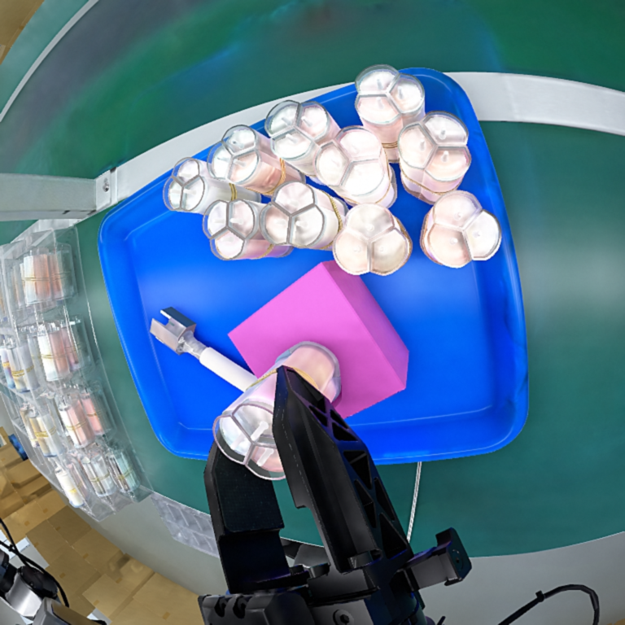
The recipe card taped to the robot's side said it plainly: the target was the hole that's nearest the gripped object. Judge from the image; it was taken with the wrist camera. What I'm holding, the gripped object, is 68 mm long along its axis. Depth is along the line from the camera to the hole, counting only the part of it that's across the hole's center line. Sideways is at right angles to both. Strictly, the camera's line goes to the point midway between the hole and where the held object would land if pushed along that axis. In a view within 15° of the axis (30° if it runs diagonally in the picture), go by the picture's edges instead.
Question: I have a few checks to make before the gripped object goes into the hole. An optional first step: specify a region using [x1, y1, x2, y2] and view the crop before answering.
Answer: [220, 310, 440, 530]
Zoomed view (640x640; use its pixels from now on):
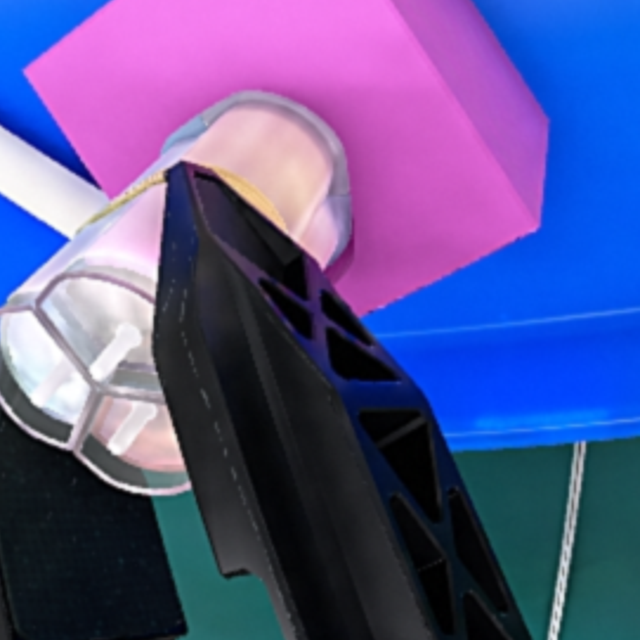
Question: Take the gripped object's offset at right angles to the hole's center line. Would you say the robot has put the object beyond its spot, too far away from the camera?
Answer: No
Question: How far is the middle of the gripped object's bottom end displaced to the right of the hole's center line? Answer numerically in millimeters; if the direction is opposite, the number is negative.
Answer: -3.1
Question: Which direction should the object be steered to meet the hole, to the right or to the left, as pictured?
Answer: It should be steered to the right.
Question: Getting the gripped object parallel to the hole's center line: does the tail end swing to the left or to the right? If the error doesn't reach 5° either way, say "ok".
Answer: ok
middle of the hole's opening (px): (259, 212)
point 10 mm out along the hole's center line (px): (241, 235)
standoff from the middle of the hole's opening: 0.8 mm
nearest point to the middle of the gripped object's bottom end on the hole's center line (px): (258, 214)
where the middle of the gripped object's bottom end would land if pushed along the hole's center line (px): (258, 187)
